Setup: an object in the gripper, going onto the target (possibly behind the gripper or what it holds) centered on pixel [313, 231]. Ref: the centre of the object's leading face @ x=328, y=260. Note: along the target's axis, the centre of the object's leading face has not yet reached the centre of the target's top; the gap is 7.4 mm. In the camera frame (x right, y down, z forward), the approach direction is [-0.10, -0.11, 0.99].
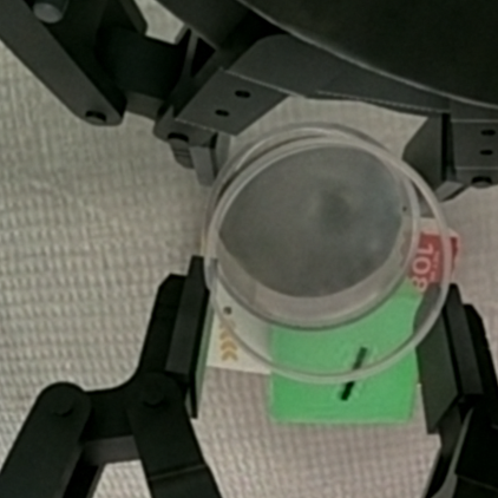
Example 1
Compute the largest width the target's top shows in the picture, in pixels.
220
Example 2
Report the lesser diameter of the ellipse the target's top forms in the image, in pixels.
212
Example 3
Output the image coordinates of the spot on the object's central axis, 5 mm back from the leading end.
x=331, y=262
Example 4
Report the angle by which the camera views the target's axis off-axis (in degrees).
14.0
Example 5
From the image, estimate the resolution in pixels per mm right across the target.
3.8
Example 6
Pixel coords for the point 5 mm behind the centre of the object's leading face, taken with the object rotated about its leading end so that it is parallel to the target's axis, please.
x=330, y=266
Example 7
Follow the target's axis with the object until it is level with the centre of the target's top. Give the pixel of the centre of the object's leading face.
x=326, y=252
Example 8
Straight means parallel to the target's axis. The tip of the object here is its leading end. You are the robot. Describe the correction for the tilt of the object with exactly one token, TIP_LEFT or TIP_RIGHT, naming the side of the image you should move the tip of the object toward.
TIP_RIGHT
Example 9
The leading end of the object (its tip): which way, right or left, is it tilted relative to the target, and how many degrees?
Left, 5.5°
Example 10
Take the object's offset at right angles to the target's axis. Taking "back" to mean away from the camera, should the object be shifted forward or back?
forward
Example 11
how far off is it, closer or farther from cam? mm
farther, 6.6 mm
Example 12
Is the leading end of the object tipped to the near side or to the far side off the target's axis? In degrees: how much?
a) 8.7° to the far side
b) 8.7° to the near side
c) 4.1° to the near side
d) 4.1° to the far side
a
